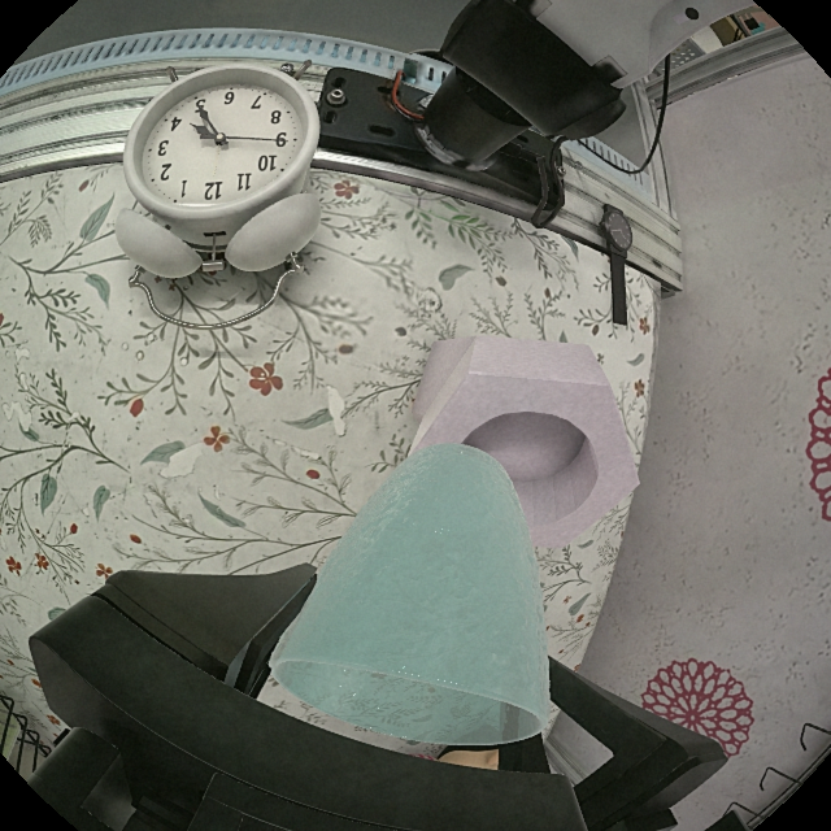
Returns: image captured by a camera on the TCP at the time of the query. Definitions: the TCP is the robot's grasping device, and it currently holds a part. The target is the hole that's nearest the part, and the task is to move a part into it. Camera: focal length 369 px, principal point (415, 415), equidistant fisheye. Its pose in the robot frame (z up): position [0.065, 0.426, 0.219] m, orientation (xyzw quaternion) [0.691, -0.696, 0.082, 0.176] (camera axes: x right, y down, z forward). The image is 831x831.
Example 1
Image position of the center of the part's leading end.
(453, 490)
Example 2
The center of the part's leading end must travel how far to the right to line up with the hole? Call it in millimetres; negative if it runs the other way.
32.1
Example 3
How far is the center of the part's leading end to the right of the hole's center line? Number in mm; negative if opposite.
-32.1
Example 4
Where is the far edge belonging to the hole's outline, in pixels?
(516, 526)
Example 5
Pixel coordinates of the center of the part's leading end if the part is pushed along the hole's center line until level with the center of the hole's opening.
(457, 471)
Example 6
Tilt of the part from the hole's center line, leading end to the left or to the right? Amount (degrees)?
Left, 1°
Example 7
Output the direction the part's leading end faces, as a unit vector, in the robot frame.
[0.37, -0.51, -0.77]
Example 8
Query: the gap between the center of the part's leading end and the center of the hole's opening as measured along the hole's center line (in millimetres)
13.8 mm
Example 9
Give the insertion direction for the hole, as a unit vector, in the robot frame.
[0.39, -0.52, -0.76]
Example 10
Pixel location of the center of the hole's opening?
(525, 476)
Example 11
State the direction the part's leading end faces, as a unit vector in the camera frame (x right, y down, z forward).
[0.21, -0.49, 0.85]
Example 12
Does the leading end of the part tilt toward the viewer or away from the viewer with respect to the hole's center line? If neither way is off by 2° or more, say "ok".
ok
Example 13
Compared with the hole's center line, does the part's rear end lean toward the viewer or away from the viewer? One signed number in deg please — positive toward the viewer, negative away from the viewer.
1
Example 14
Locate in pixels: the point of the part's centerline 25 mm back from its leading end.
(445, 531)
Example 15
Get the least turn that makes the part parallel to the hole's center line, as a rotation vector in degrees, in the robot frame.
[-1, -1, 0]
